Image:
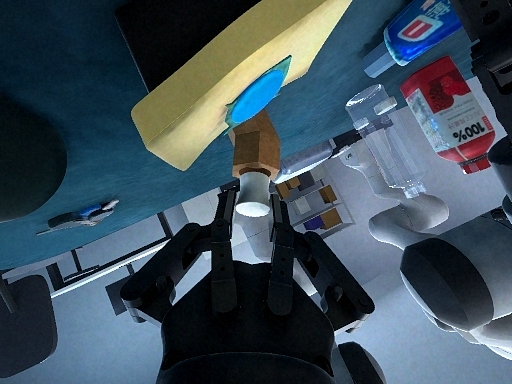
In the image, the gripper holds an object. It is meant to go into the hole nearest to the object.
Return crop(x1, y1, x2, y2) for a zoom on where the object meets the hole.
crop(210, 140, 310, 240)
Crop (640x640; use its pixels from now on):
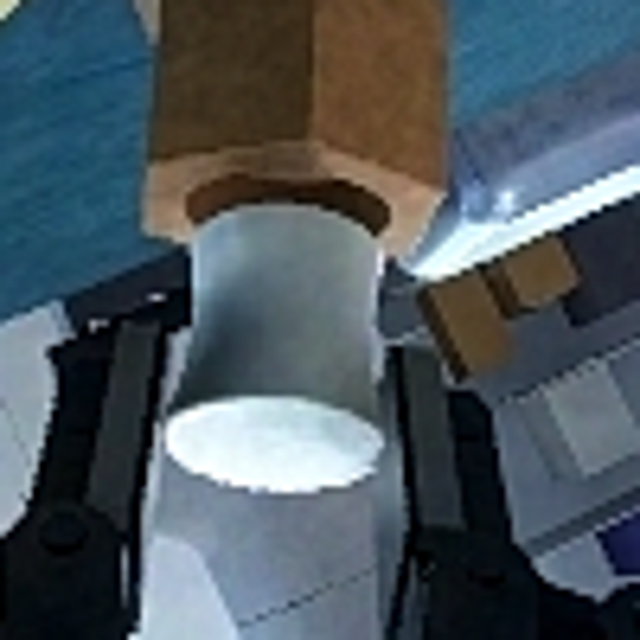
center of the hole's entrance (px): (287, 214)
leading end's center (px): (286, 257)
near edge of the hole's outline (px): (289, 170)
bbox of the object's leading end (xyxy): [191, 203, 383, 305]
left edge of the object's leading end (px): (190, 251)
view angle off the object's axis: 58 deg
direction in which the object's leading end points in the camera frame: [0.05, -0.88, 0.48]
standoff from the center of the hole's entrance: 9.1 mm
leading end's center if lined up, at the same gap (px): (284, 269)
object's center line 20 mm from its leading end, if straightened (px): (279, 387)
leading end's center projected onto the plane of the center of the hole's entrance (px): (290, 200)
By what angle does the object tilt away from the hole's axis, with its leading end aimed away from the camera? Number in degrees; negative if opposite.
10
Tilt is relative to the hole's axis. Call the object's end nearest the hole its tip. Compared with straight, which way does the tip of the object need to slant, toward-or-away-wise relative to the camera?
Toward the camera
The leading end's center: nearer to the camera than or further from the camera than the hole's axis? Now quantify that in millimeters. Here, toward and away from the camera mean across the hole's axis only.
Hard to tell from this view: somewhere between 10.0 mm nearer and 1.0 mm further. I'd look again from closer, or from another side.
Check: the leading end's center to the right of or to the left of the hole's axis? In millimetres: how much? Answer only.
right, 0.3 mm
